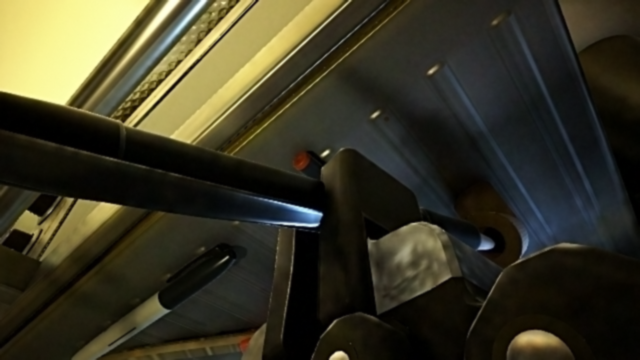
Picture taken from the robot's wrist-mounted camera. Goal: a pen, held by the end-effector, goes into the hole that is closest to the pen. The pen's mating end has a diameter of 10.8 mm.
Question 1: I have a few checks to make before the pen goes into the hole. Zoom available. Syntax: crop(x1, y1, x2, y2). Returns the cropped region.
crop(450, 200, 550, 300)
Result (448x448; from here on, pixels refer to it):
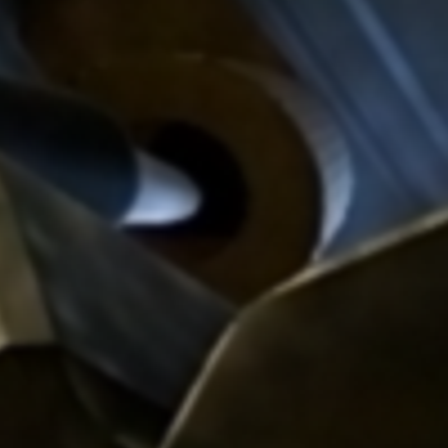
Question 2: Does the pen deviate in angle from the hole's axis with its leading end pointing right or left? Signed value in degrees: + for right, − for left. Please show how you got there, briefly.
Leading end at [181, 197]
20 mm back along its center line: [64, 172]
If it were straight, that would be at [142, 215]
The difference has a component of 78.1 px left
At about 15.91 px/mm, that's 78.1 / 15.91 = 4.9 mm
Its rear end leans asin(4.9 / 20) = 14° that way, so its leading end points right
Final answer: 14
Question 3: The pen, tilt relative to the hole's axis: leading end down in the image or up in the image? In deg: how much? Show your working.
Leading end at [181, 197]
20 mm back along its center line: [64, 172]
If it were straight, that would be at [142, 215]
The difference has a component of 40.0 px up in the image
At about 15.09 px/mm, that's 40.0 / 15.09 = 2.7 mm
Its rear end leans asin(2.7 / 20) = 8° that way, so its leading end points down in the image
Final answer: down, 8°
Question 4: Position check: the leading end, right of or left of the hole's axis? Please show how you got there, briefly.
Leading end at [181, 197], hole at [165, 192]
Gap along the axis ≈ 4.5 mm
Pushed straight in, it lands at [189, 194]
Its miss has a component of 24.3 px right
Scale that way ≈ 13.83 px/mm
Offset = 24.3 / 13.83 = 1.8 mm
Final answer: right
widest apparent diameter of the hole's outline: 164 px
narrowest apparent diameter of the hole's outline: 146 px
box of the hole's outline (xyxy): [87, 118, 246, 267]
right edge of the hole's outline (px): [247, 195]
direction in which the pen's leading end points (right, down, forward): [0.71, 0.20, 0.67]
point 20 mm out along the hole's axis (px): [124, 208]
